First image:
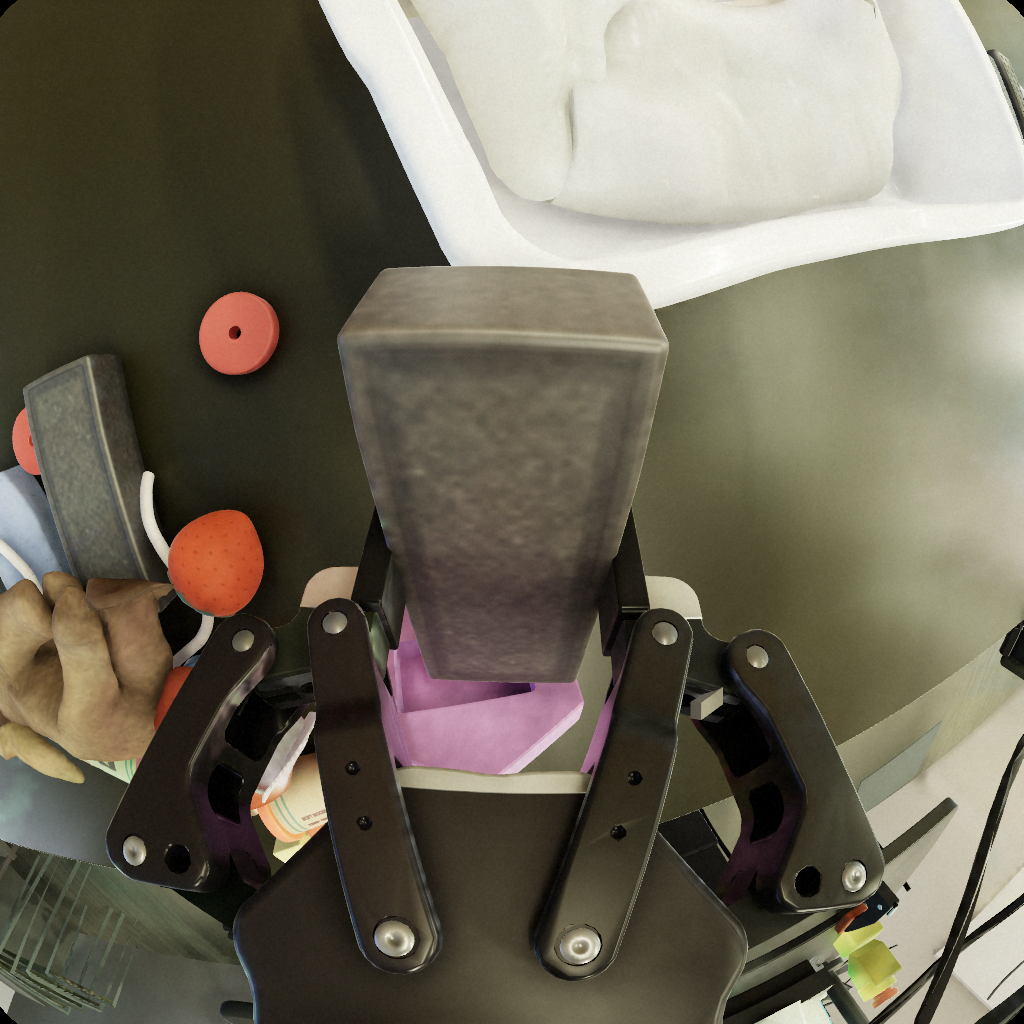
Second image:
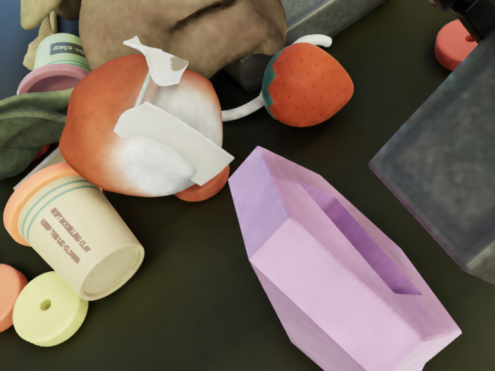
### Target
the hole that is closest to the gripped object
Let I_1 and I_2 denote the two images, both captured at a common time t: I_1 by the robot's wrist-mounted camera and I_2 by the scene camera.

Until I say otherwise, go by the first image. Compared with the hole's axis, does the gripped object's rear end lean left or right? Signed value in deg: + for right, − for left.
0

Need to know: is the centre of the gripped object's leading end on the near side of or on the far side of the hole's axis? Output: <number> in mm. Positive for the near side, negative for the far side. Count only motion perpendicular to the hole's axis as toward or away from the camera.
4.4

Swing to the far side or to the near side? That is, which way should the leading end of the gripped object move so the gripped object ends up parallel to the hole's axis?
near side

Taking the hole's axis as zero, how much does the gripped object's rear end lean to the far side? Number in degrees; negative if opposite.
-3

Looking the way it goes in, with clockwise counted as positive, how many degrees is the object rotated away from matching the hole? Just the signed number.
+13

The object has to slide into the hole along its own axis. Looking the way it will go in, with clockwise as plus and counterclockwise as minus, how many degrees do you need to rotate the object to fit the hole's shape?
-13°
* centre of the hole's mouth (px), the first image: (461, 667)
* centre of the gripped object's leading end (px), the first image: (503, 646)
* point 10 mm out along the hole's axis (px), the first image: (459, 655)
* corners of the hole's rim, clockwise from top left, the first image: (392, 643), (518, 623), (536, 690), (398, 713)
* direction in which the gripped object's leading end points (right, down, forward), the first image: [-0.02, 0.67, 0.74]
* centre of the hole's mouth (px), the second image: (358, 236)
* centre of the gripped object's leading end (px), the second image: (430, 224)
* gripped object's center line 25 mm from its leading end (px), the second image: (490, 167)
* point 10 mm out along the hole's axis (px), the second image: (378, 217)
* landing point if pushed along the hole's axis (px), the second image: (382, 269)
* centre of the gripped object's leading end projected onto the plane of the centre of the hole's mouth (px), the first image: (504, 673)

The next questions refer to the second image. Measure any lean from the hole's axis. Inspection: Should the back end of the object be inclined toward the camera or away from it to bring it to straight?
The back end should be inclined 3° away from the camera.
